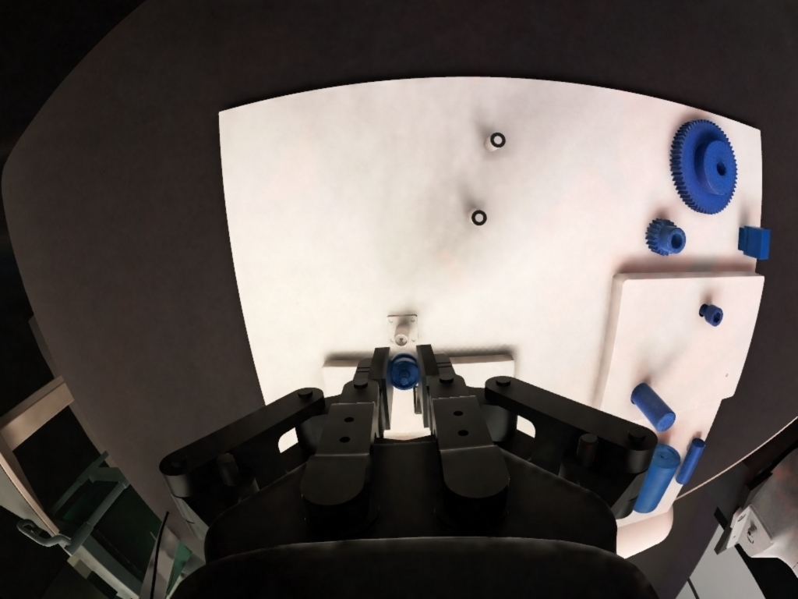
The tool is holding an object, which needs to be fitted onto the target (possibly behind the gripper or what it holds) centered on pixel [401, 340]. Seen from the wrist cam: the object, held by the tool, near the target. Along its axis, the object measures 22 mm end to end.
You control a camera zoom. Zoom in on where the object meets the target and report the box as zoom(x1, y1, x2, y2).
zoom(350, 310, 470, 430)
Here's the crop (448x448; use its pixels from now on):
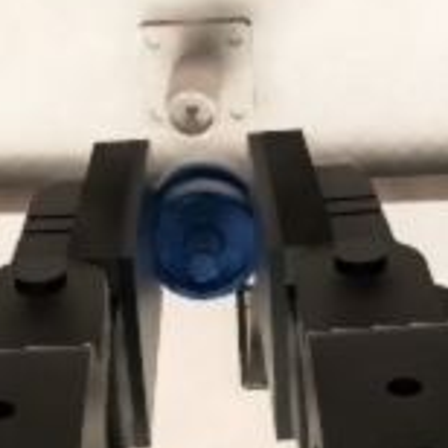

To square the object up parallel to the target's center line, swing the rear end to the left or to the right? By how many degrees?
1° left

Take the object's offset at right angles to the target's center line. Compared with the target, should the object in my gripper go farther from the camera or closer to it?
It should go closer to the camera.

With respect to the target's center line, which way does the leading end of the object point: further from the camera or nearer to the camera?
further

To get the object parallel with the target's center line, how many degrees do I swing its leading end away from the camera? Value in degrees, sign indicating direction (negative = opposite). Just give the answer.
-14
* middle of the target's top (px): [191, 116]
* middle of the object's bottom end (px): [204, 211]
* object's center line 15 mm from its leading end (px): [204, 246]
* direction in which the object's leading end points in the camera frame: [0.01, -0.08, 1.00]
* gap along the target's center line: 24.5 mm
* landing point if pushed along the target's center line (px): [212, 130]
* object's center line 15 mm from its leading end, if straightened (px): [198, 273]
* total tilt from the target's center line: 14°
